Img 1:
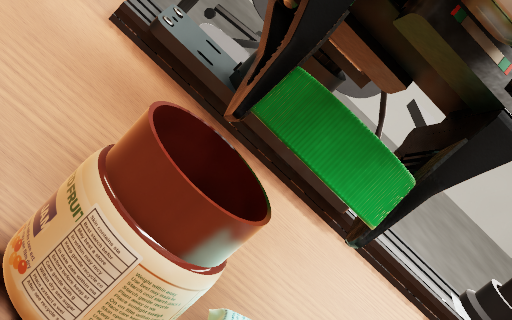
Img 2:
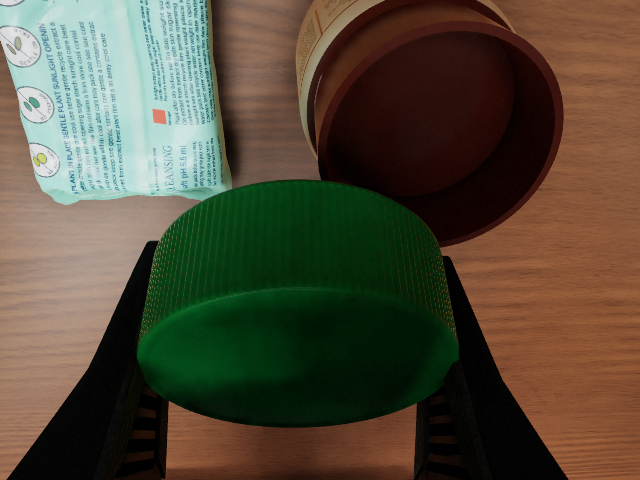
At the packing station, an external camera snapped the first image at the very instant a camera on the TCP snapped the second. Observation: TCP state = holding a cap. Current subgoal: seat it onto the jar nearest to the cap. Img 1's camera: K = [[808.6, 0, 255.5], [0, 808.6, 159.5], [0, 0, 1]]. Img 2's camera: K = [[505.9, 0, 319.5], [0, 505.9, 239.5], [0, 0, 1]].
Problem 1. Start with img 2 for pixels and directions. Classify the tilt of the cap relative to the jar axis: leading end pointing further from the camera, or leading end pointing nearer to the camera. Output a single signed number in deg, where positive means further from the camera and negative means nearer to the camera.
-14
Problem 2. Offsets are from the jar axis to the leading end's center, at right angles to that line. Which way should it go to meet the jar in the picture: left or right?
Right
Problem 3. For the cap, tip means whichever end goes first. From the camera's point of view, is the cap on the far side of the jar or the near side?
The far side
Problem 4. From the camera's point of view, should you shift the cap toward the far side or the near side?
The near side
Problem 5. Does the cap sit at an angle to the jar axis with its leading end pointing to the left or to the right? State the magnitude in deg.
Right, 6 degrees
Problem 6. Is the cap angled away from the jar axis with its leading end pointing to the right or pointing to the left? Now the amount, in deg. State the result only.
Right, 6 degrees
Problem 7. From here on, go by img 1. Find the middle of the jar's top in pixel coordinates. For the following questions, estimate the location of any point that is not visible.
(211, 161)
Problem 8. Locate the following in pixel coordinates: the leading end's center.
(309, 168)
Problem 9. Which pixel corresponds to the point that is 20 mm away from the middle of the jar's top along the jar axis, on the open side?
(250, 123)
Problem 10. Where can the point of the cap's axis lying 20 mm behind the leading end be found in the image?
(345, 131)
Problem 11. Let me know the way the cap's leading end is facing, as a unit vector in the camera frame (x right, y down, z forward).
[-0.70, 0.71, 0.04]
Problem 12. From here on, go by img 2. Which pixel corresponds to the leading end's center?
(299, 279)
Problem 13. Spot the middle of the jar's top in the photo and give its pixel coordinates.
(440, 151)
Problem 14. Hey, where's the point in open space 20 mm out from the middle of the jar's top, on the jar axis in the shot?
(464, 193)
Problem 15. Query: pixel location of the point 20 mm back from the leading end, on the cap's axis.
(299, 356)
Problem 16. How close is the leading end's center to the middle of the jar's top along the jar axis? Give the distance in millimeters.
15.0 mm
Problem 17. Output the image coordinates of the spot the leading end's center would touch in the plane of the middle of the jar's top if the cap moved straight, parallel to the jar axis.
(297, 242)
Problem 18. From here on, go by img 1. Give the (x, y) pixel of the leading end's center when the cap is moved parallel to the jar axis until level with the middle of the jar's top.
(282, 193)
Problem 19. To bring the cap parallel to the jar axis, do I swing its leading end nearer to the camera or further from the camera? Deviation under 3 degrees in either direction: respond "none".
Further
